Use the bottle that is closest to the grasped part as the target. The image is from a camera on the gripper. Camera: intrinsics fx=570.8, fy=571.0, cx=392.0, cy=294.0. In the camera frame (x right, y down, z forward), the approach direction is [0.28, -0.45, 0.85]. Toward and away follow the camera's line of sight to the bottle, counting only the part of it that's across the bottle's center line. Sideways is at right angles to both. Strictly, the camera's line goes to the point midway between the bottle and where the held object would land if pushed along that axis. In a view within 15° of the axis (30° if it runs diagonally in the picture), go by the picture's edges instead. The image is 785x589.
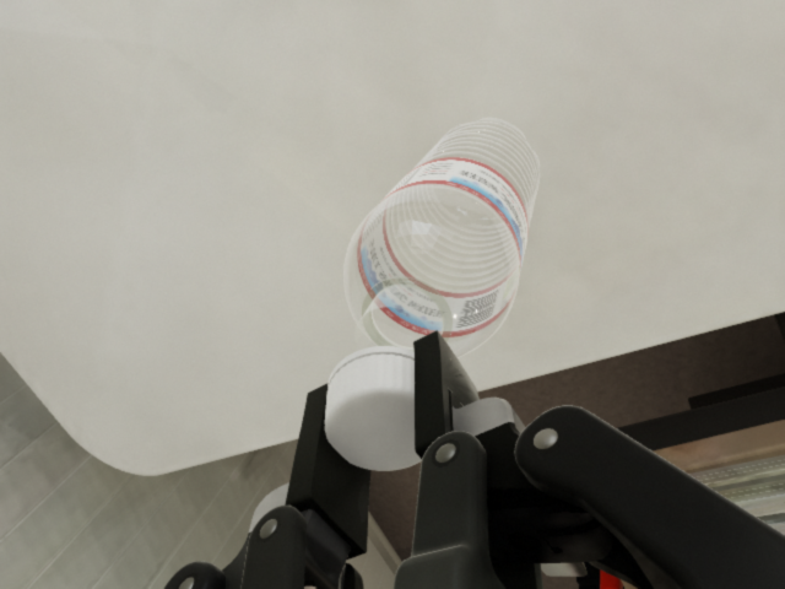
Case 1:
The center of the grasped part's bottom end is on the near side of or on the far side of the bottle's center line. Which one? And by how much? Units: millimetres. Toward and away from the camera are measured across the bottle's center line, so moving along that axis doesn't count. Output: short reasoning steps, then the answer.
Leading end at (383, 389), bottle at (405, 320)
Gap along the axis ≈ 39.6 mm
Pushed straight on, it lands at (421, 314)
Its miss has a component of 12.8 px to the near side
Scale that way ≈ 2.67 px/mm
Offset = 12.8 / 2.67 = 4.8 mm
Final answer: near side, 4.8 mm

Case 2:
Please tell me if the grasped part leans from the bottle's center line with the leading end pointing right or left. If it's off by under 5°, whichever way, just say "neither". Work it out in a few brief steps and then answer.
Leading end at (383, 389)
10 mm back along its center line: (384, 418)
If it were straight, that would be at (371, 414)
The difference has a component of 13.0 px right
At about 4.21 px/mm, that's 13.0 / 4.21 = 3.1 mm
Its back end leans asin(3.1 / 10) = 18° that way, so its leading end points left
Final answer: left
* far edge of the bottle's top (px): (388, 354)
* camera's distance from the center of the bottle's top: 18.1 cm
